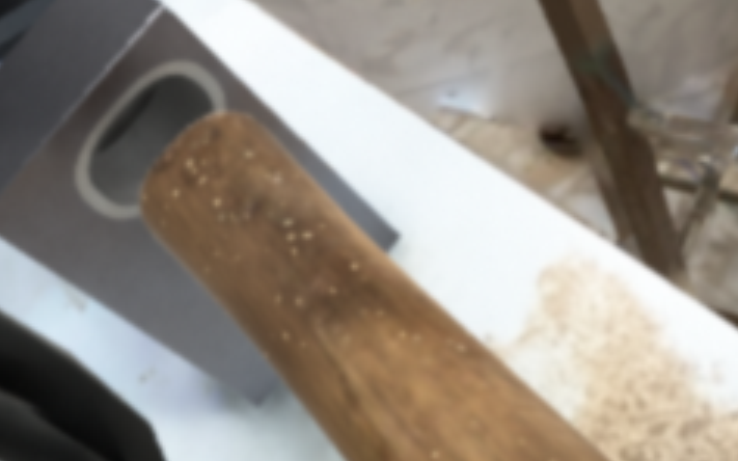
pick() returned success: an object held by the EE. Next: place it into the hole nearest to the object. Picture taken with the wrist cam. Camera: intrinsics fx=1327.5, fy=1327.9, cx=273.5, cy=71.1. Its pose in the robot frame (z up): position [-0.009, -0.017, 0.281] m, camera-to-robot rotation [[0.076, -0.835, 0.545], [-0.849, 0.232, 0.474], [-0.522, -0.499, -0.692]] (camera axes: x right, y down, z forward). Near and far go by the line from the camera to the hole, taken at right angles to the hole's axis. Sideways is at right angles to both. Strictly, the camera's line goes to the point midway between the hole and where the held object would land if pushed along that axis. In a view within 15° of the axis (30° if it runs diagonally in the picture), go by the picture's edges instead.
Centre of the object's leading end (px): (196, 167)
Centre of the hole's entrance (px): (152, 140)
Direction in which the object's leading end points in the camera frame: [-0.45, -0.38, 0.81]
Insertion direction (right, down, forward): [-0.57, -0.40, 0.72]
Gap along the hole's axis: 17 mm
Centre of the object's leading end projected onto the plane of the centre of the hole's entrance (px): (154, 130)
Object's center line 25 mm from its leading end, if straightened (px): (264, 226)

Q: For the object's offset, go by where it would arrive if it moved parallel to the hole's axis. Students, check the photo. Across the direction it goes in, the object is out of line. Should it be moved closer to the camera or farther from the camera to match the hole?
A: Farther

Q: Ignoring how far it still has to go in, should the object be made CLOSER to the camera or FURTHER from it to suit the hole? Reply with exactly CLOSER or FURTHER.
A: FURTHER

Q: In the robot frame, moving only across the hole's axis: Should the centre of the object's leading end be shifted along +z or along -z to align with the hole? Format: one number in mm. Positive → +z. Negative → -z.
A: -2

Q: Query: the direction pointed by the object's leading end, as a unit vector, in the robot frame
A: [0.72, 0.68, -0.14]

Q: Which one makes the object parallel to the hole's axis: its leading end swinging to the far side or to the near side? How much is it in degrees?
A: Near side, 8°

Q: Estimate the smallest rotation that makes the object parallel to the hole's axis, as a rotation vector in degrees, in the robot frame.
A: [6, -6, 4]
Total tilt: 9°
